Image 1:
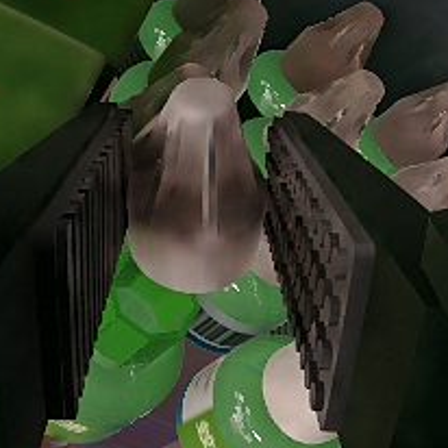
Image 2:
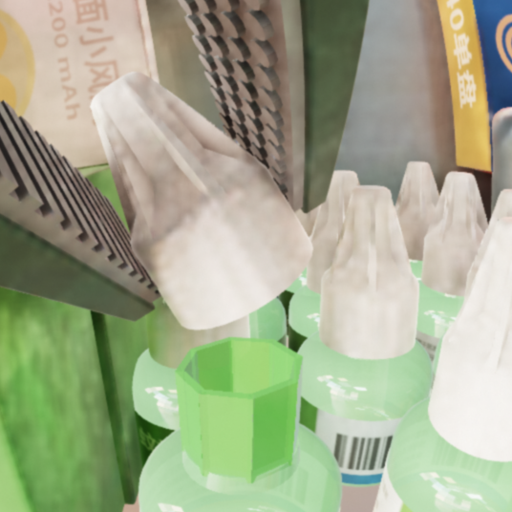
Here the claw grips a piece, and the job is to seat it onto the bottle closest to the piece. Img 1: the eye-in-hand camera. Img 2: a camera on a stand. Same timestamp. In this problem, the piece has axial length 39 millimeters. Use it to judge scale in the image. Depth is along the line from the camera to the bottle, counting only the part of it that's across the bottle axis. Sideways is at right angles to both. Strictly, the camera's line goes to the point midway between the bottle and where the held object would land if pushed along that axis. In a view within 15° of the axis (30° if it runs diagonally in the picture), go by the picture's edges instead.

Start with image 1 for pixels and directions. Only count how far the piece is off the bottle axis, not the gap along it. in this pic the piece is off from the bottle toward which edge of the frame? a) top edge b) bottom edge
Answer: a
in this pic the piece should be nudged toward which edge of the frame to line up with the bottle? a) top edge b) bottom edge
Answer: b
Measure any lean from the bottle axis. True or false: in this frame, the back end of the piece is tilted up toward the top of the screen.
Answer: True
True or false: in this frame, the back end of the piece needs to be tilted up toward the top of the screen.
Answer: False
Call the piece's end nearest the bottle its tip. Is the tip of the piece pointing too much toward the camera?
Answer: No
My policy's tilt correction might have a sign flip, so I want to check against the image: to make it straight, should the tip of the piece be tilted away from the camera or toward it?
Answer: The tip should be tilted toward the camera.
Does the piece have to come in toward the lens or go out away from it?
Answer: in
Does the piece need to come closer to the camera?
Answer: Yes.
